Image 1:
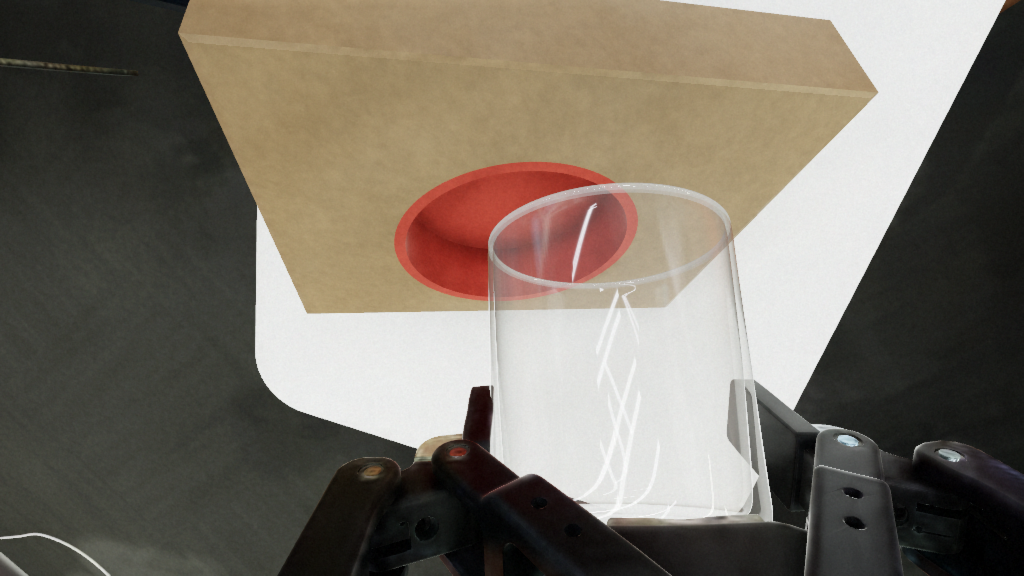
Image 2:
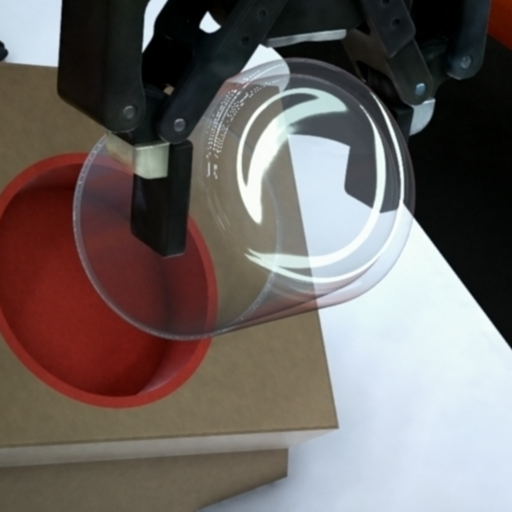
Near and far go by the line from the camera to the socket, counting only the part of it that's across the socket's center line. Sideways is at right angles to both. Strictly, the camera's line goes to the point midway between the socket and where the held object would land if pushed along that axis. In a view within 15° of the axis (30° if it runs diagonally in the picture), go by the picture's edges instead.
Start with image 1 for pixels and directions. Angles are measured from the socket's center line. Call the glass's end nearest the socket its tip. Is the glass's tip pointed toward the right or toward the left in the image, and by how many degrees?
Toward the right, 7°
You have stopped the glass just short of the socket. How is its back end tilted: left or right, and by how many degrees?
Left, 7°
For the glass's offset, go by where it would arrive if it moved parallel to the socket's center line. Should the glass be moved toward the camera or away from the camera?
away from the camera
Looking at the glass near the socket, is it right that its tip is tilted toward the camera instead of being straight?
Yes
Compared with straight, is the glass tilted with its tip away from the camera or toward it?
It's tilted with its tip toward the camera.
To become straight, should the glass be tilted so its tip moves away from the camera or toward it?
It should be tilted so its tip moves away from the camera.
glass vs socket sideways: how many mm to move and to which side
31.1 mm, left
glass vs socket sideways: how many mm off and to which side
31.1 mm, right
